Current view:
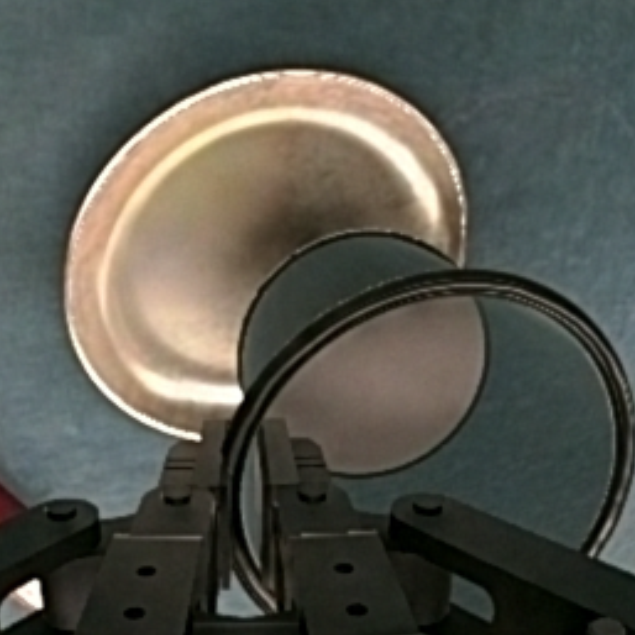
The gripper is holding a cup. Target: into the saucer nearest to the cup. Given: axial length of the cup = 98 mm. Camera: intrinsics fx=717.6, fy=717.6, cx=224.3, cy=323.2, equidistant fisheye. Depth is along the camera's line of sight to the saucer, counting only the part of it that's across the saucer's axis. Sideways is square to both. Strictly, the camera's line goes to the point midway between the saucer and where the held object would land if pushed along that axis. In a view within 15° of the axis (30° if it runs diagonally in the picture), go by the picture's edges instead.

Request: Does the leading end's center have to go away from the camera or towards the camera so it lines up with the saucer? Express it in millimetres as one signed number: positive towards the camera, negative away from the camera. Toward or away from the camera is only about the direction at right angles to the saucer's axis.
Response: +28.3
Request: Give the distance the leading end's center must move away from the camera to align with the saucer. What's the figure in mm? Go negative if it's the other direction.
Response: -28.3
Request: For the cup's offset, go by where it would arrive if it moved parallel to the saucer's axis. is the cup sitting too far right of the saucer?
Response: yes
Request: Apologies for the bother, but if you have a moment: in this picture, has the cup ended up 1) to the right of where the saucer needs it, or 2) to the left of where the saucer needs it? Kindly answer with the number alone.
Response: 1
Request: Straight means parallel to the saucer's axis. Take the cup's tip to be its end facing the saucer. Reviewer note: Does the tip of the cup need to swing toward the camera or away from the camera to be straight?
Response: The tip needs to swing 25.1° toward the camera.
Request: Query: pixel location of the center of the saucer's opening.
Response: [282, 280]
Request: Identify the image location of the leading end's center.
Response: [365, 358]
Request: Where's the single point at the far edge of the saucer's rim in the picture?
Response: [359, 397]
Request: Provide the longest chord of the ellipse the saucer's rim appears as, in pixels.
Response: 407 px
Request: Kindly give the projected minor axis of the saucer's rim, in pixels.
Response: 334 px
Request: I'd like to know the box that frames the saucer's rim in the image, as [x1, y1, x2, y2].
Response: [74, 78, 462, 435]
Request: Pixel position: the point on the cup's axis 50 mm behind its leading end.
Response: [400, 413]
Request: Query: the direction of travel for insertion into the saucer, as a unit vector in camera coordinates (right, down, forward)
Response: [-0.25, -0.56, 0.79]
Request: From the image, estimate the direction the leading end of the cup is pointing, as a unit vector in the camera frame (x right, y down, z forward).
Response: [0.00, -0.25, 0.97]
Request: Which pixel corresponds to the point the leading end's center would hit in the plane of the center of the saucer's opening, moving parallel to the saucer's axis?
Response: [340, 320]
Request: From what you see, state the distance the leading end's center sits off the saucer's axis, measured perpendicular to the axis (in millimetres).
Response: 29.8 mm
